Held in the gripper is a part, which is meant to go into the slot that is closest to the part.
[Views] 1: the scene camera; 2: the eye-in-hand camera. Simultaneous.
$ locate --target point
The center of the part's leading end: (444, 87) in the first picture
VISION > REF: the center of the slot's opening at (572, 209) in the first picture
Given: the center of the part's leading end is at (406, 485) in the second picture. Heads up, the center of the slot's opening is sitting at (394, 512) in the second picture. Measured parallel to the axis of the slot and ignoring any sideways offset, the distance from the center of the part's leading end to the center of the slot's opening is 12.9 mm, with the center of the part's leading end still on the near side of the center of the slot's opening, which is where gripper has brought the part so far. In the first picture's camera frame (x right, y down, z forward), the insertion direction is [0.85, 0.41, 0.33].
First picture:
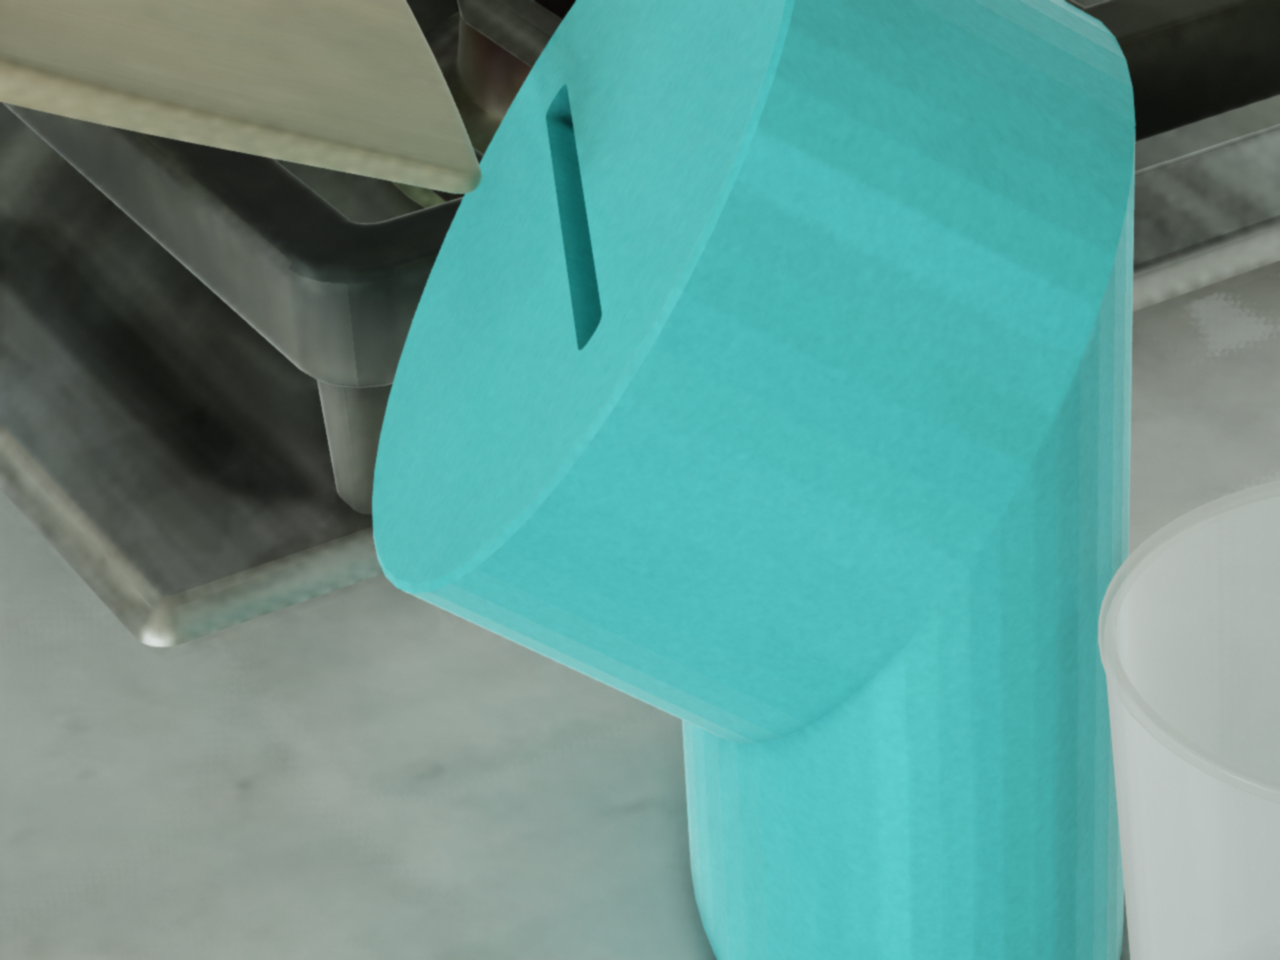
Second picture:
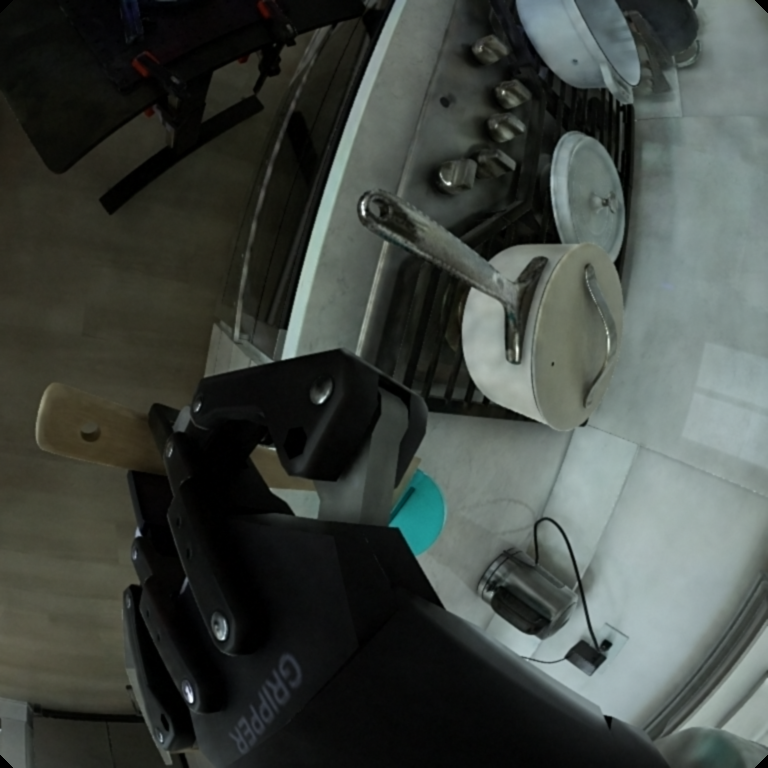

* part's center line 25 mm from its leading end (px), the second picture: (394, 484)
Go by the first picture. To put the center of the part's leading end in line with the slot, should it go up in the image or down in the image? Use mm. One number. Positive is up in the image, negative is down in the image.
-6.0
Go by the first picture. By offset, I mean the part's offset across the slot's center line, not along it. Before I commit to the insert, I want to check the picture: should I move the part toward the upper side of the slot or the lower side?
Move it toward the lower side in the picture.
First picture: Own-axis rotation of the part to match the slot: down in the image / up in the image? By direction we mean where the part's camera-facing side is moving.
down
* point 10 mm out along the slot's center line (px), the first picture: (497, 171)
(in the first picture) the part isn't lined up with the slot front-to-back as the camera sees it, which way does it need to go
forward, toward the camera
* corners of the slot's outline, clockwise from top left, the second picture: (411, 485), (415, 488), (378, 538), (374, 535)
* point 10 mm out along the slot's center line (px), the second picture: (392, 513)
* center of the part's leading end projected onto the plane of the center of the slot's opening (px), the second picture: (408, 485)
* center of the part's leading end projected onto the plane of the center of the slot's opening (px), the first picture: (536, 134)
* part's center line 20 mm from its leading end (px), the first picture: (287, 53)
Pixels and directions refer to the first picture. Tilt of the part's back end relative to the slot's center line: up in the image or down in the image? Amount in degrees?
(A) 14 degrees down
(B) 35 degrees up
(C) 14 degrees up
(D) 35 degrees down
A
